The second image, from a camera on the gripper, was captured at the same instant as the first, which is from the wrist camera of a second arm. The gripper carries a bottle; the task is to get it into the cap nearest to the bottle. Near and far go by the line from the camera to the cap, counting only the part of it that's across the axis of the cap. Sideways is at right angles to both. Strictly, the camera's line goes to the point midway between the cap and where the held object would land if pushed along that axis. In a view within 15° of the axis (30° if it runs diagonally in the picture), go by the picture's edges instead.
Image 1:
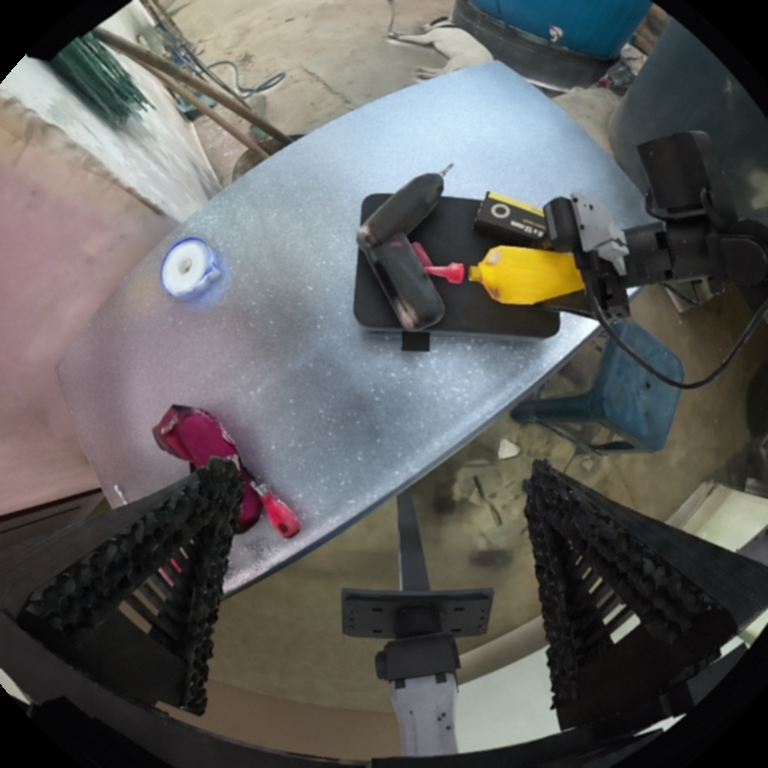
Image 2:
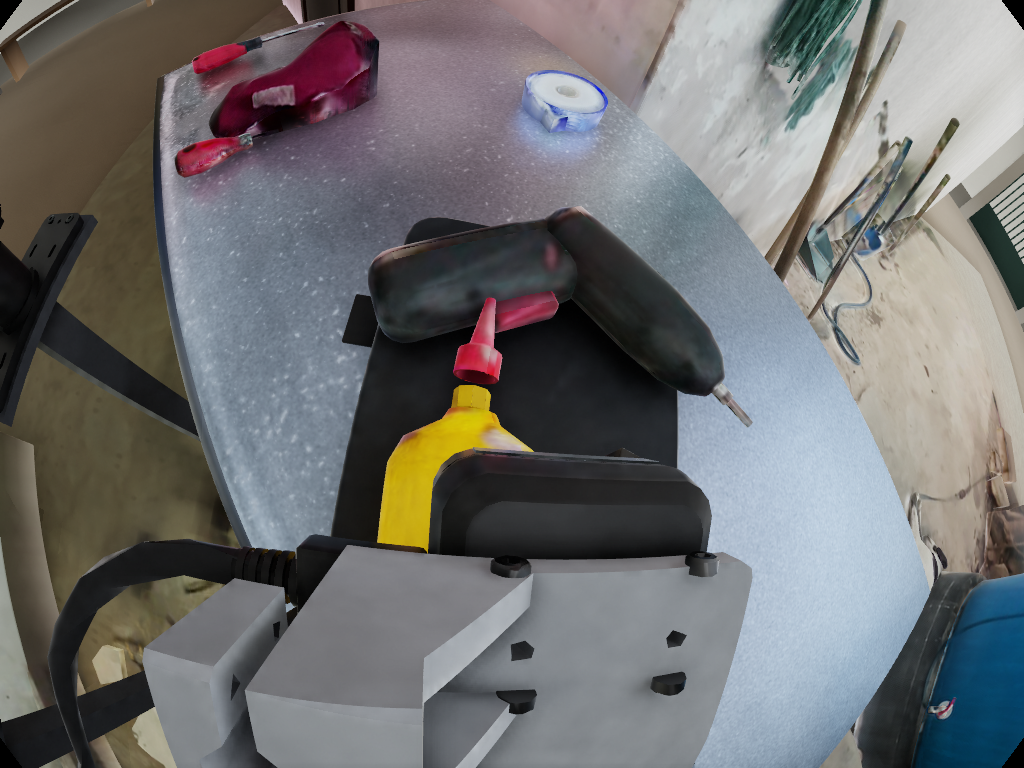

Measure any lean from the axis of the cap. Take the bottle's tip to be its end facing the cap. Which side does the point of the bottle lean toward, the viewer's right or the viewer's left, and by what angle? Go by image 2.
The viewer's left, 4°
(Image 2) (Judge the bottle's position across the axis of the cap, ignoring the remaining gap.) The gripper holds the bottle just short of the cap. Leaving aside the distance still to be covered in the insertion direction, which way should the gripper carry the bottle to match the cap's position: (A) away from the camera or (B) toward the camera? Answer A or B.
A
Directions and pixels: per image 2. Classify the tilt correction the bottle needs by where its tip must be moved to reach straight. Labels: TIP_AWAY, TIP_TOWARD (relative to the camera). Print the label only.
TIP_TOWARD
